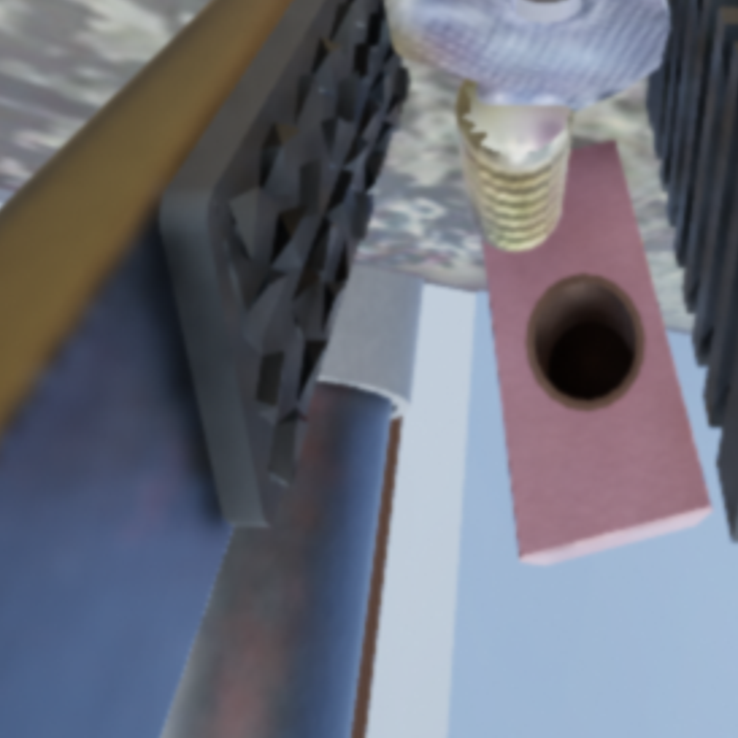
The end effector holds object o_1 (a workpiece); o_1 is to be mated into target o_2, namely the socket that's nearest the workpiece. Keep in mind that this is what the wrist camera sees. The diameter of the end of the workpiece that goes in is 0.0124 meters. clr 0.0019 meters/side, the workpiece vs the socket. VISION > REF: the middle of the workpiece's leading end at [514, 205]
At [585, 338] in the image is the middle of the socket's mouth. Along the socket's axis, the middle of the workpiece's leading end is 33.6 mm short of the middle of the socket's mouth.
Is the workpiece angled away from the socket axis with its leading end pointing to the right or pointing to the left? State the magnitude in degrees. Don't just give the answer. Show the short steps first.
Leading end at [514, 205]
30 mm back along its center line: [515, 95]
If it were straight, that would be at [479, 91]
The difference has a component of 36.2 px to the right
At about 9.99 px/mm, that's 36.2 / 9.99 = 3.6 mm
Its back end leans asin(3.6 / 30) = 7° that way, so its leading end points to the left
Answer: left, 7°

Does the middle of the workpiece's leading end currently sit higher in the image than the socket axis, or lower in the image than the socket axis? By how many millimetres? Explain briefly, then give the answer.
Leading end at [514, 205], socket at [585, 338]
Gap along the axis ≈ 33.6 mm
Pushed straight in, it lands at [539, 282]
Its miss has a component of 56.8 px toward the top of the picture
Scale that way ≈ 6.9 px/mm
Offset = 56.8 / 6.9 = 8.2 mm
Answer: higher, 8.2 mm
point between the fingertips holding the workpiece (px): [536, 0]
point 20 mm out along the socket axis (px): [578, 302]
